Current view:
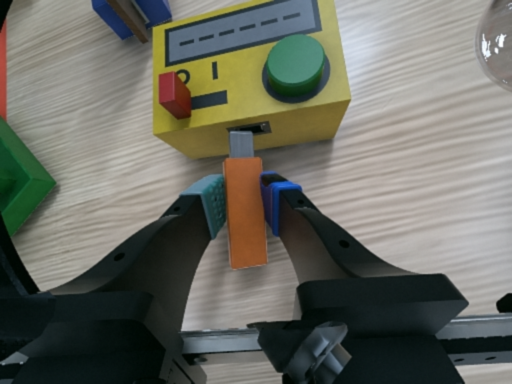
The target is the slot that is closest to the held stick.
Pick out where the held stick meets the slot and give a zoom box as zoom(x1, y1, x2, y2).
zoom(170, 100, 300, 230)
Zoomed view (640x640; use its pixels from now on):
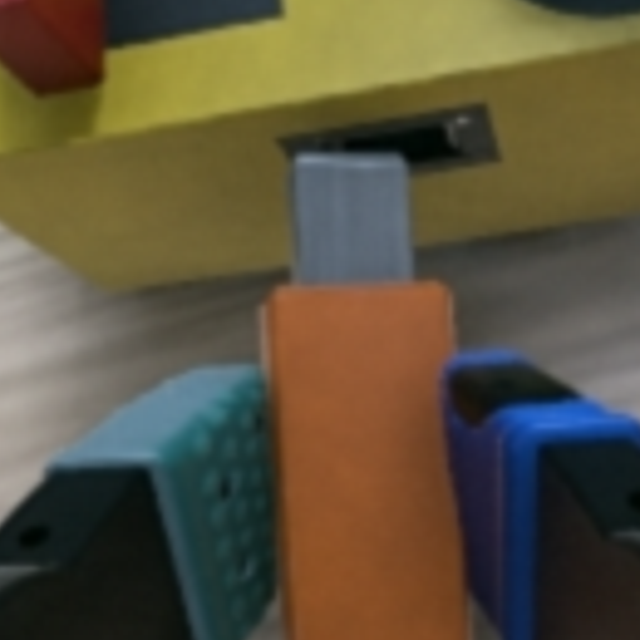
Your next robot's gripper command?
Tilt the held stick's tail end 13° towards the camera, pivoting on its leading end. Roll it 23° counterclockwise, as seen from its tail end. Shift the held stick 5.3 mm right and 8.3 mm away from the camera. Then slide it straight in.
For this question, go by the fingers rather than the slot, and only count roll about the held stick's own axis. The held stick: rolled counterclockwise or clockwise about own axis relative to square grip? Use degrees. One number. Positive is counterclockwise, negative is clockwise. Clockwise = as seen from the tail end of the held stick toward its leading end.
-14
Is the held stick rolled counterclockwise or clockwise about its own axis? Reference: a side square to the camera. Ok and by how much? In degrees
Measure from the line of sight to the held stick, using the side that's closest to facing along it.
10° clockwise
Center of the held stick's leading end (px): (345, 157)
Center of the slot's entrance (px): (392, 150)
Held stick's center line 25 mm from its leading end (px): (360, 389)
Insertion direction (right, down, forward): [-0.09, -0.98, 0.17]
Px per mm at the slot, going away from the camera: 4.0
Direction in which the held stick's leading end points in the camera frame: [-0.06, -1.00, -0.05]
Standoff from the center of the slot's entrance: 4.6 mm
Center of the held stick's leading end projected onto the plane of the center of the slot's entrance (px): (342, 118)
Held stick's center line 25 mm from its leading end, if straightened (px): (362, 382)
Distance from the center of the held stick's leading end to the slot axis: 9.8 mm
